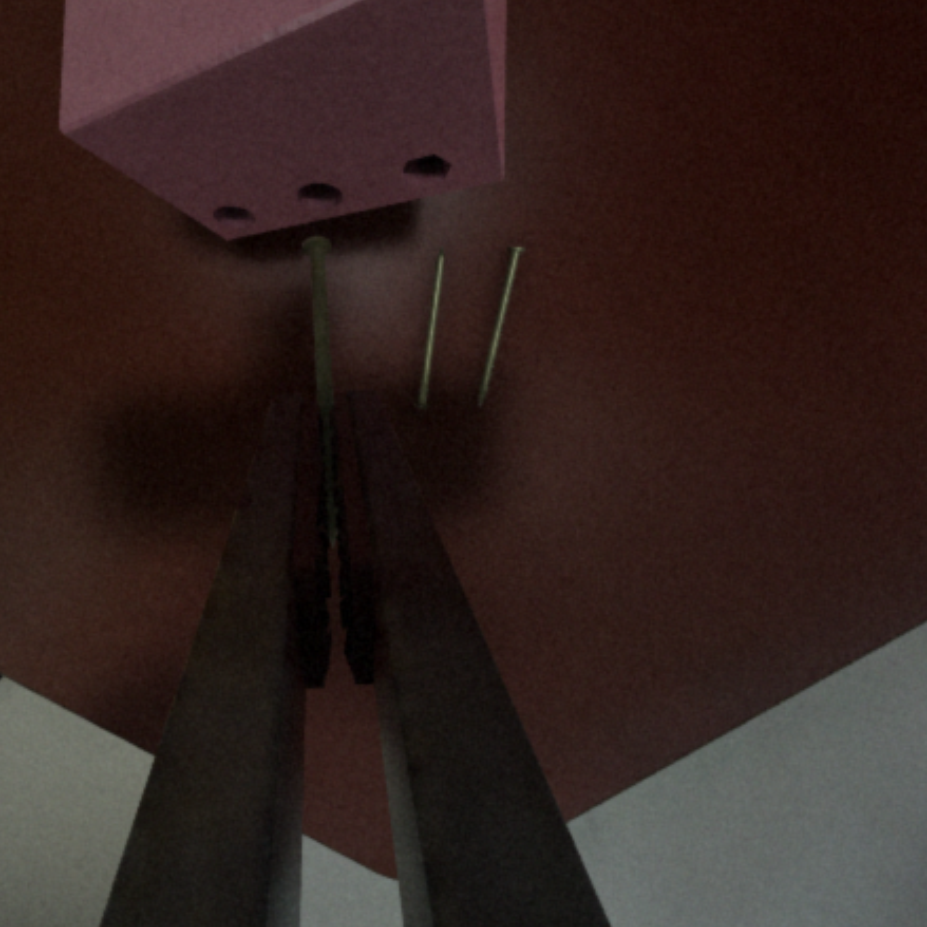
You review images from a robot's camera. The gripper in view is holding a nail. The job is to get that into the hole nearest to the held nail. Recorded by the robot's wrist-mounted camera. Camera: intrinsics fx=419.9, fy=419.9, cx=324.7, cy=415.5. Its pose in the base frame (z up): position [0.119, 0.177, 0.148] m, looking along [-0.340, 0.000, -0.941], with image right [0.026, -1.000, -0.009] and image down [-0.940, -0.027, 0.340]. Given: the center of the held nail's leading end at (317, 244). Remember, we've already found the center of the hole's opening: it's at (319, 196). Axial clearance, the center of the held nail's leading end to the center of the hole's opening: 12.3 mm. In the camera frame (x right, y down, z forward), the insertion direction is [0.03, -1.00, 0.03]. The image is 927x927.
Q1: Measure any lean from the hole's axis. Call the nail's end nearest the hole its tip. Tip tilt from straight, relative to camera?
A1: 9.7° away from the camera.

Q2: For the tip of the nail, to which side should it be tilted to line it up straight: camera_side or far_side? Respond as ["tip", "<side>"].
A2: ["tip", "camera_side"]

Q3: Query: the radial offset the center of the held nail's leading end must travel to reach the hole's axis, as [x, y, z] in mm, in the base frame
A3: [-1.5, -0.2, -3.7]

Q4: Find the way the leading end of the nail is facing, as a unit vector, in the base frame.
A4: [0.85, 0.08, -0.52]

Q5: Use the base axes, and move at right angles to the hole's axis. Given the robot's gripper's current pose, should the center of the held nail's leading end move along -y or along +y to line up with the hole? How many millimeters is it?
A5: 0 mm

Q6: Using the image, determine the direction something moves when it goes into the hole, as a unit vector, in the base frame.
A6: [0.93, 0.00, -0.37]

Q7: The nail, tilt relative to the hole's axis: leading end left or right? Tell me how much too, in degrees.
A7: left, 4.2°

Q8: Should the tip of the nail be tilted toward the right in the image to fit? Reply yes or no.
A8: yes

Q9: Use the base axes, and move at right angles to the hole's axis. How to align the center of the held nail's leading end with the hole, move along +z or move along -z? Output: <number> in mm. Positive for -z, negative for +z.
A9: 4

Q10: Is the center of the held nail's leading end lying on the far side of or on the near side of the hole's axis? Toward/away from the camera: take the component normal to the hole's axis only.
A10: near side

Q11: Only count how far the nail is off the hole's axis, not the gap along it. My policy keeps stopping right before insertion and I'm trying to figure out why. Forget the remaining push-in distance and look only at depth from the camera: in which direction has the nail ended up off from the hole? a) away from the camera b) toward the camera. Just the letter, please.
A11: b
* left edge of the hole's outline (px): (296, 195)
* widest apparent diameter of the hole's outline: 47 px
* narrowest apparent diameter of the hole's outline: 26 px
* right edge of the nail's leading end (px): (331, 244)
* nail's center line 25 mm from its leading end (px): (323, 360)
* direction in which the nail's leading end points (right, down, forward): [-0.05, -0.98, 0.20]
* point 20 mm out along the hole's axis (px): (317, 288)
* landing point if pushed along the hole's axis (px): (318, 186)
